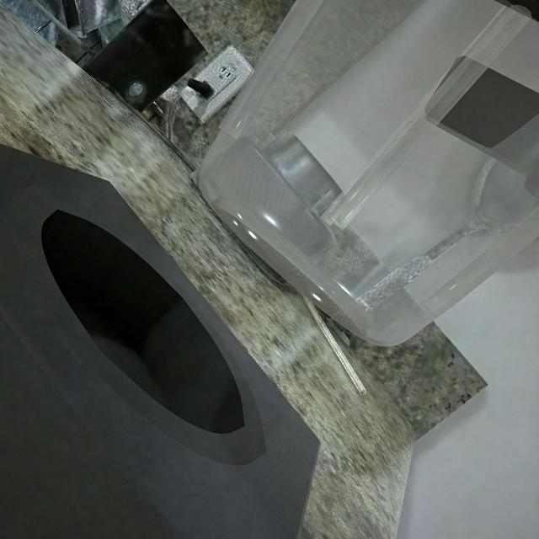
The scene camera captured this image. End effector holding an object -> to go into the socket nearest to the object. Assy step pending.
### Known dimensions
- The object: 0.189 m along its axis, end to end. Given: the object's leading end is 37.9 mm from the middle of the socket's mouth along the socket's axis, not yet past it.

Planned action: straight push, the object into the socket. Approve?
Not yet. Tilt the object's back end 8° toward the bottom of the picture, pivoting on its leading end. Shift the object 13 mm toward the top of the picture and 5 mm to the far side. Then guide it straight in.
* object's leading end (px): (287, 268)
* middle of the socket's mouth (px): (151, 318)
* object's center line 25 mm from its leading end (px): (352, 195)
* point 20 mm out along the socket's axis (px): (205, 271)
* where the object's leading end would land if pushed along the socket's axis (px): (179, 360)
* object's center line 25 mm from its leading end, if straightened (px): (362, 205)
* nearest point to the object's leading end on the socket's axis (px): (255, 228)
